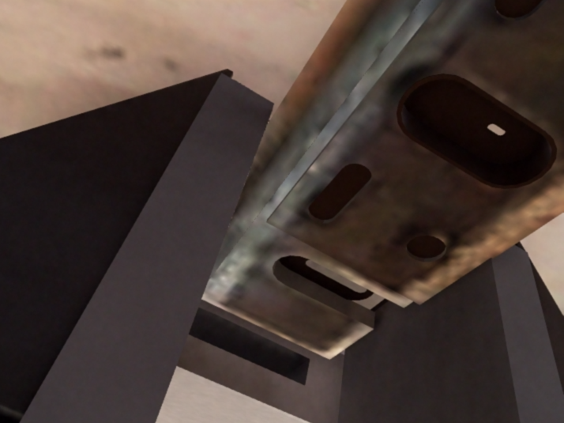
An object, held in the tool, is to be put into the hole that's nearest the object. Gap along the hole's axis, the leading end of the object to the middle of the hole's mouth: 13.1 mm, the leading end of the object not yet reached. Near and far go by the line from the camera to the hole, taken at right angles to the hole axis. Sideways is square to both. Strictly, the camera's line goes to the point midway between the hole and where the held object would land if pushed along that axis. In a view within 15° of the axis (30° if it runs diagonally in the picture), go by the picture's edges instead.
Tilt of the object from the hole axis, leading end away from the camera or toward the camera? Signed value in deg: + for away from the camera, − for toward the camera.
-3
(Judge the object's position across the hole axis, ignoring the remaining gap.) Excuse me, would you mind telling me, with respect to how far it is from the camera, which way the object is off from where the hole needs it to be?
Too near the camera
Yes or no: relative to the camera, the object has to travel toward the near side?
No
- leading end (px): (254, 314)
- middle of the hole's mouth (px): (234, 338)
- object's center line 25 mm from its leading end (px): (353, 216)
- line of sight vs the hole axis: 31 deg
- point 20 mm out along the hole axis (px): (288, 285)
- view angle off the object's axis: 37 deg
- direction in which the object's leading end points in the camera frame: [-0.45, 0.56, 0.70]
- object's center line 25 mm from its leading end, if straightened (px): (348, 221)
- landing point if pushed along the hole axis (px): (222, 347)
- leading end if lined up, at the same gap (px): (267, 305)
